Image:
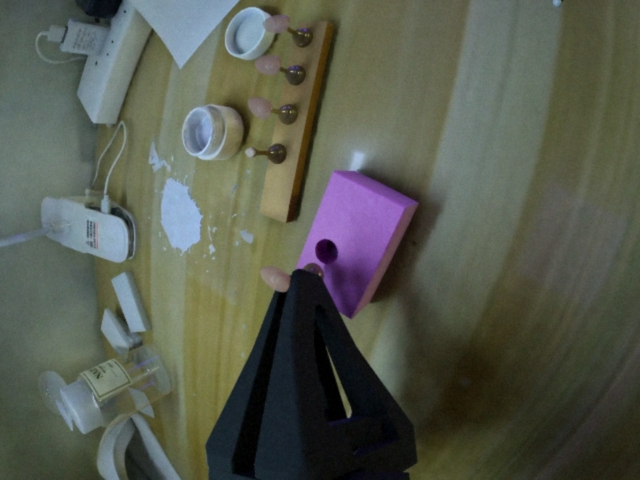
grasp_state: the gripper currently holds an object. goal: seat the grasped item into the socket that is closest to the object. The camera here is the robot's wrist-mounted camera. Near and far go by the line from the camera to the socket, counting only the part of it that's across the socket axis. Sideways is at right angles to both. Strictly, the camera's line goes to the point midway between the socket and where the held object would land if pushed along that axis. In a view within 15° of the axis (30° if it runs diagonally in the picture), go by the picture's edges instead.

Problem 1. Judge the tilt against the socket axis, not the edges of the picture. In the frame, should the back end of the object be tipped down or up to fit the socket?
down

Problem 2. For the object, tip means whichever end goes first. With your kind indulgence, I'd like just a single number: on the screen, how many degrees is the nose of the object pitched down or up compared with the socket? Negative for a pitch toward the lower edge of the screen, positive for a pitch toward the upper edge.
-13.2°

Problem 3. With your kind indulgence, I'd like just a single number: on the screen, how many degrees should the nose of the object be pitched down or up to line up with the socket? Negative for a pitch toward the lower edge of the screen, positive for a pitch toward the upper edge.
+13.2°

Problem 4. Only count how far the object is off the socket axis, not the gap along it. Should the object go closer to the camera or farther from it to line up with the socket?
Closer

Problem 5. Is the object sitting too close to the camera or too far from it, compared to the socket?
Too far

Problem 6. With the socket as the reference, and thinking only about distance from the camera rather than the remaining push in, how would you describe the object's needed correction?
Closer to the camera

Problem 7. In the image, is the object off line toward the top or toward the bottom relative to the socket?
Toward the bottom

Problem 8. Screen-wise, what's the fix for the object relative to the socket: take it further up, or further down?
Take it further up on the screen.

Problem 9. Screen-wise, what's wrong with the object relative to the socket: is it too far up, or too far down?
It's too far down on the screen.
